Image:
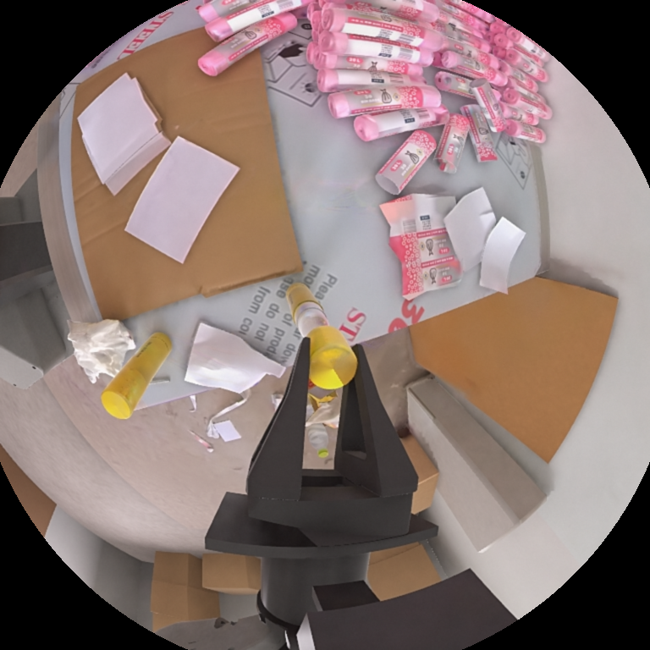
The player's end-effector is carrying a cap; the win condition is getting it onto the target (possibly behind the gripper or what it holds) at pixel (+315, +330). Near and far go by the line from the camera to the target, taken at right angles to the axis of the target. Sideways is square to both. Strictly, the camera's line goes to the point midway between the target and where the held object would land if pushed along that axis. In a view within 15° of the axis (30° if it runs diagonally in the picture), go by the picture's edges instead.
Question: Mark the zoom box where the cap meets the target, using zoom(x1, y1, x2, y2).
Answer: zoom(270, 290, 370, 390)
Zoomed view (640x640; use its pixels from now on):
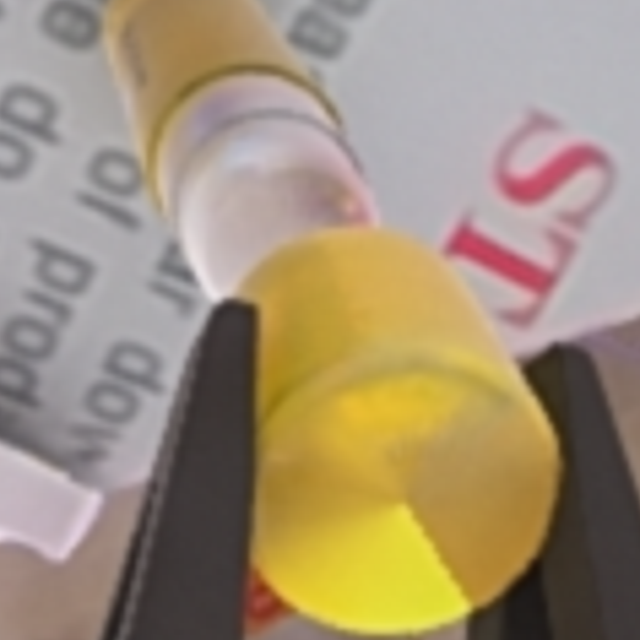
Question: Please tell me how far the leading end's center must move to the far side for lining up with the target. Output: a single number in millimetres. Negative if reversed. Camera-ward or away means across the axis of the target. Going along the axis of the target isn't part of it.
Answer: -3.8
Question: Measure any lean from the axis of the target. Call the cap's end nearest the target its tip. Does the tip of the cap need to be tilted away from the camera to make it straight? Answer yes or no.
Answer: no
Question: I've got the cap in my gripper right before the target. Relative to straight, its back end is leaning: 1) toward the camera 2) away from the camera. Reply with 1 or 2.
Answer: 1
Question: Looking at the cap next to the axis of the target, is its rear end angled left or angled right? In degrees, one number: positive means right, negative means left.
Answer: -3
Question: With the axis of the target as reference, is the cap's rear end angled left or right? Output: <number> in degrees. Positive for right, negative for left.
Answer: -3
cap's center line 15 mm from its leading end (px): (375, 424)
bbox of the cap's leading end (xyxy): [214, 227, 482, 474]
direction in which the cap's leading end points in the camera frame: [-0.15, -0.32, 0.94]
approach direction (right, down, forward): [-0.22, -0.36, 0.91]
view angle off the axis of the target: 25 degrees
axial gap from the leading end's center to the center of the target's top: 17.6 mm
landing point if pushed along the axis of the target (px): (312, 281)
